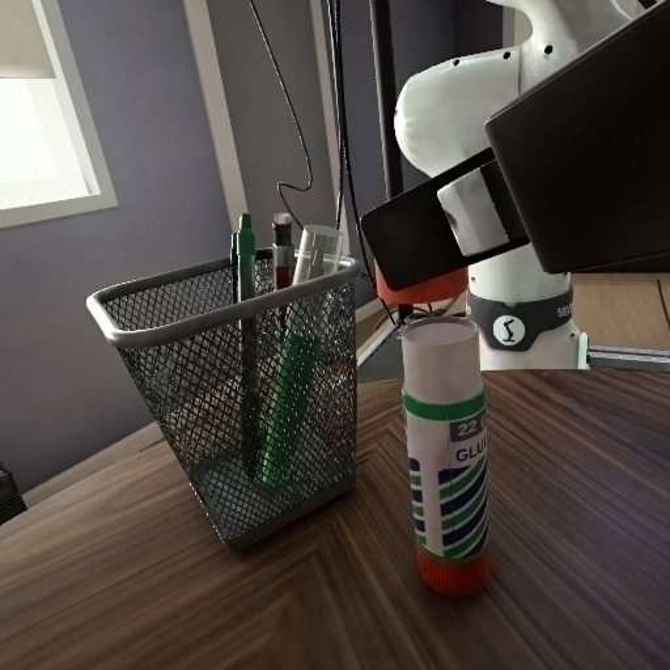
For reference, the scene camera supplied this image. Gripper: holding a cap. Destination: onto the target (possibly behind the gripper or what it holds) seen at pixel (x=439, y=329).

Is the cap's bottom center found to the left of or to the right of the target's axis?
left
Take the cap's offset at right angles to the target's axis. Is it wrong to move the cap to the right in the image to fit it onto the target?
No
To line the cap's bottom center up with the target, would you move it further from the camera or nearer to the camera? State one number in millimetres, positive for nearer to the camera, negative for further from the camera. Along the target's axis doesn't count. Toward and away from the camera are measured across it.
0
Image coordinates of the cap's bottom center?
[422, 290]
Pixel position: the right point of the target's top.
[479, 326]
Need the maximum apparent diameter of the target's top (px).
78 px
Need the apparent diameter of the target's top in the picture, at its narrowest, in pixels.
28 px
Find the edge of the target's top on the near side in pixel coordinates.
[440, 344]
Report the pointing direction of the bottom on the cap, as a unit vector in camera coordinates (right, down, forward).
[0.14, 0.92, 0.36]
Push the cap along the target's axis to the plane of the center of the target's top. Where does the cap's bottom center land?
[425, 330]
